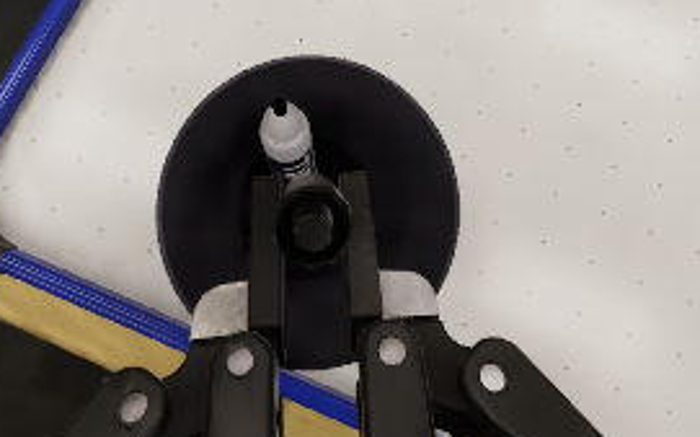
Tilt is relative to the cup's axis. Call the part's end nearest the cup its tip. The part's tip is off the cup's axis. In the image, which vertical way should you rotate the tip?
Down
